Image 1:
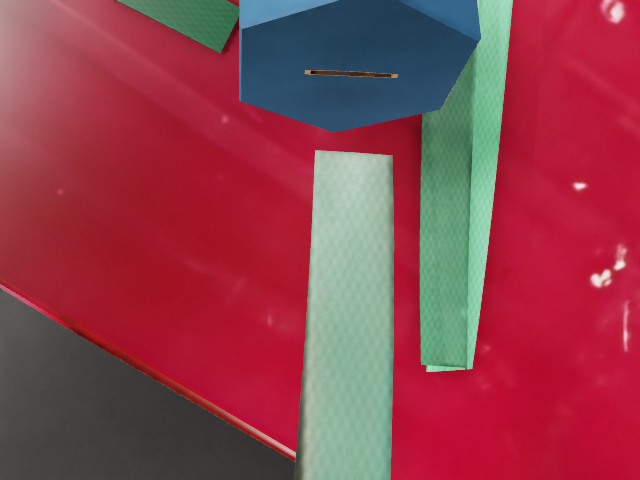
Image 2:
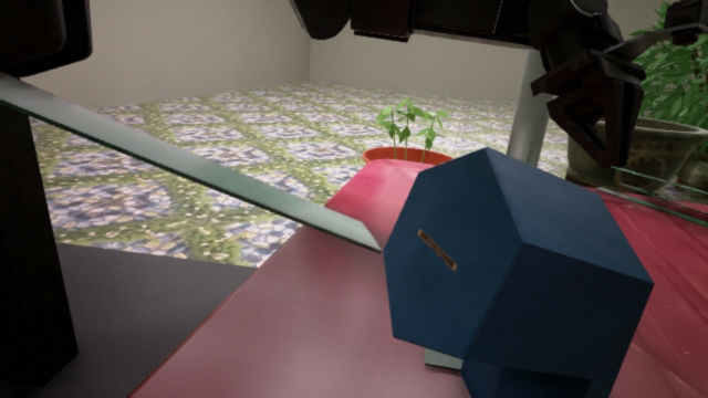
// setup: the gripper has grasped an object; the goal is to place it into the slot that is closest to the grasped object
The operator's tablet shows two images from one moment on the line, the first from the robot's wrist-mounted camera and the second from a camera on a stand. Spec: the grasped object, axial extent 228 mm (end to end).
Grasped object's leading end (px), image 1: (354,151)
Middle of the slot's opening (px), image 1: (351,73)
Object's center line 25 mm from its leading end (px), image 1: (346,264)
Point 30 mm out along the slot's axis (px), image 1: (357,206)
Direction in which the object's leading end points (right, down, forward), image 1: [0.08, -0.91, 0.41]
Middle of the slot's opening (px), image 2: (435,247)
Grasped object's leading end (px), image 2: (373,237)
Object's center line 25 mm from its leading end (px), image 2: (271,195)
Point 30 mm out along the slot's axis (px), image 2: (324,216)
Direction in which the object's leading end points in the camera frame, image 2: [0.87, 0.39, 0.30]
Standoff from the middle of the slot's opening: 17.1 mm
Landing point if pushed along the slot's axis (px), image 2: (433,254)
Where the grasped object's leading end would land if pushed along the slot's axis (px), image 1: (351,78)

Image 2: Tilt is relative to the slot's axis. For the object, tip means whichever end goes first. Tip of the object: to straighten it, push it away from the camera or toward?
Away

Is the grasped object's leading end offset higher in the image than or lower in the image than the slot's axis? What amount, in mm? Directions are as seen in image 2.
1.7 mm lower

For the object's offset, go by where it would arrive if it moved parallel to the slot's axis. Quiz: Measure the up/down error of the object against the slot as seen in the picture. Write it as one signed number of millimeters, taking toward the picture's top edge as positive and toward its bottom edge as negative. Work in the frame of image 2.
-1.7 mm

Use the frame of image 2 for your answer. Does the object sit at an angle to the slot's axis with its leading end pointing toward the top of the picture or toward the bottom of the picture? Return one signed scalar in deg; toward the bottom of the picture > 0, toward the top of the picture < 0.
7

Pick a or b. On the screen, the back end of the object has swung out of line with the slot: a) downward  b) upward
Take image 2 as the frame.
b

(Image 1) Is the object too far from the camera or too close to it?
Too far from the camera, by 1.7 mm.

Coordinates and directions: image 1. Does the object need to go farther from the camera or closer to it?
Closer to the camera, by 1.7 mm.

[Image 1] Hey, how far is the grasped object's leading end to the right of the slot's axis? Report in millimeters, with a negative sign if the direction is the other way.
-0.1

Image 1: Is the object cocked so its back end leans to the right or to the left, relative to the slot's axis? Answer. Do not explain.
Left

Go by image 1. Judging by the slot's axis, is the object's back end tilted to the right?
No
